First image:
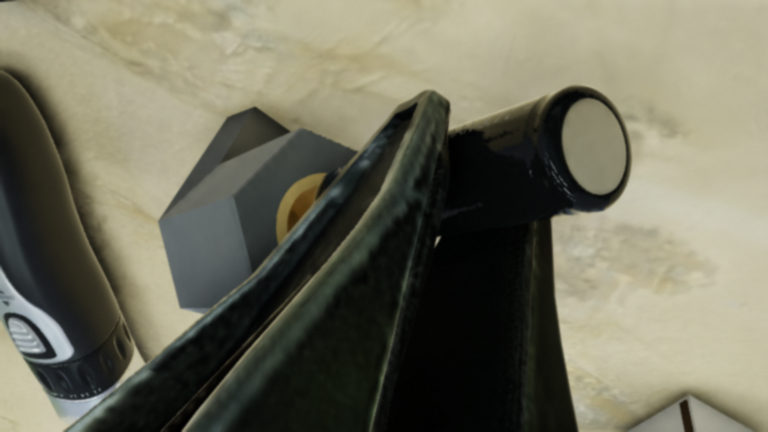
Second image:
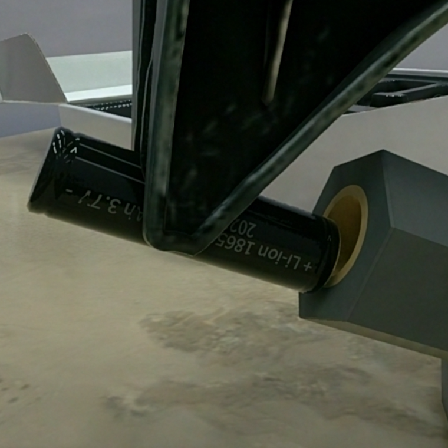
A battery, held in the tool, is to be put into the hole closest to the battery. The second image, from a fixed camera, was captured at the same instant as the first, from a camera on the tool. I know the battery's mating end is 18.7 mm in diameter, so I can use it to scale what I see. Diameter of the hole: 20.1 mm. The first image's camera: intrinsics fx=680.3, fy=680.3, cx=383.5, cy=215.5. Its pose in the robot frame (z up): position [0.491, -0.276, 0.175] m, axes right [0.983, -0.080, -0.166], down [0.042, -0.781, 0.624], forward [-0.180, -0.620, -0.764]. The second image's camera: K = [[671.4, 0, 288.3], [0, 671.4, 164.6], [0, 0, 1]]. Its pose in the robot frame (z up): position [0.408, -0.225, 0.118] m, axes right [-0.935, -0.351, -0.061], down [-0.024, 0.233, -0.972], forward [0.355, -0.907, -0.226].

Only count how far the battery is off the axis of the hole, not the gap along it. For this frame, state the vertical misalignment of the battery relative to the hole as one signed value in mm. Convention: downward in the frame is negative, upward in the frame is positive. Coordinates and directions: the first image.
+3.7 mm
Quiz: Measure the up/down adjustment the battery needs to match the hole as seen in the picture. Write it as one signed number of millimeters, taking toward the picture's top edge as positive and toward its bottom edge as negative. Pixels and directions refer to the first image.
-3.7 mm
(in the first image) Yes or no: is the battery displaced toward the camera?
No
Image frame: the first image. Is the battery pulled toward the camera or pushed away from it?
pushed
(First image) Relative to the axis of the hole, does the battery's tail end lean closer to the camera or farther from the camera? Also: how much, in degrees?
1 degree closer
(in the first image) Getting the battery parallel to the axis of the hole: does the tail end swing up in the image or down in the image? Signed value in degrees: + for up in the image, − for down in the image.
0
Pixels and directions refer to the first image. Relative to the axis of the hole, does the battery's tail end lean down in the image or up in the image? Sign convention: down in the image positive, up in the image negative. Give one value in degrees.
0
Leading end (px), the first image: [346, 208]
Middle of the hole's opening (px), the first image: [328, 230]
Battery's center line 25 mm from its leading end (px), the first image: [415, 192]
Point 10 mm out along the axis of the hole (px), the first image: [353, 225]
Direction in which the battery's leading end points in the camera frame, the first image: [-0.57, 0.11, 0.82]
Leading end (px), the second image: [323, 257]
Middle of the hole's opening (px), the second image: [338, 235]
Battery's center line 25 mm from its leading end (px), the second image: [228, 226]
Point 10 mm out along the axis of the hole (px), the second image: [301, 222]
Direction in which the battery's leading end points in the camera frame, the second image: [0.87, 0.33, 0.35]
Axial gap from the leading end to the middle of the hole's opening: 1.0 mm
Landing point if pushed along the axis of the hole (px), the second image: [327, 259]
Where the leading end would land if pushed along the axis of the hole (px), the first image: [344, 209]
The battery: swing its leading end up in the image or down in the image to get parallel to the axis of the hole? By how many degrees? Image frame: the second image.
0 degrees
